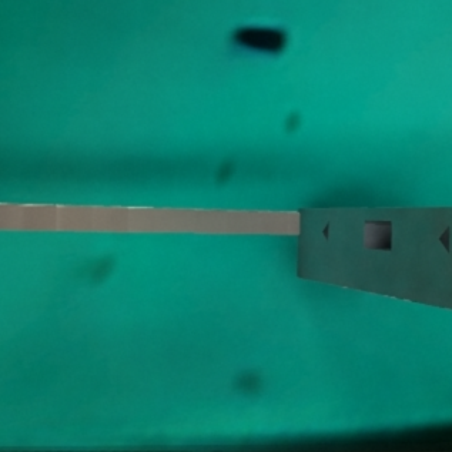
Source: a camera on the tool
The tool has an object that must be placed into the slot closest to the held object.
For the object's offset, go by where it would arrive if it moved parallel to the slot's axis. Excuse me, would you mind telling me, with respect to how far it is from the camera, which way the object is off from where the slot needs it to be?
Too near the camera
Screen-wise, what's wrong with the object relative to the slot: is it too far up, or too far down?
It's too far up on the screen.
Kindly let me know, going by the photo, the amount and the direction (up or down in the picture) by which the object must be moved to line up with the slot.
Down, 2.3 mm
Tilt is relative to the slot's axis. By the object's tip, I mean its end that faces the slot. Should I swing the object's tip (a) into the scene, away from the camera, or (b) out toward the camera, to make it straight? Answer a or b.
b
